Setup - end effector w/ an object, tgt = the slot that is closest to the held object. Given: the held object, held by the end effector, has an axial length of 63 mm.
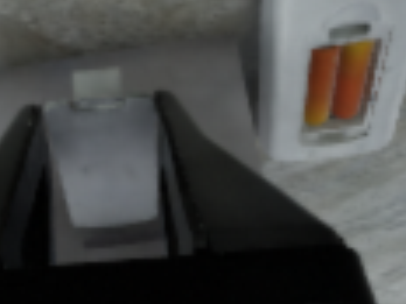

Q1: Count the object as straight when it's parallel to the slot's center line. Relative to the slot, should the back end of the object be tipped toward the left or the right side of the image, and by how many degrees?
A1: Toward the left side, 5 degrees

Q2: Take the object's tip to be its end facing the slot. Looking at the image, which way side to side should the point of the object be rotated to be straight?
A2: Right

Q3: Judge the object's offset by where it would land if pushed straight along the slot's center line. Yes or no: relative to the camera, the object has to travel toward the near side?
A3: Yes

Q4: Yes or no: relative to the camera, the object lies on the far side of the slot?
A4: Yes

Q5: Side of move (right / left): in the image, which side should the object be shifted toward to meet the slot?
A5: Right
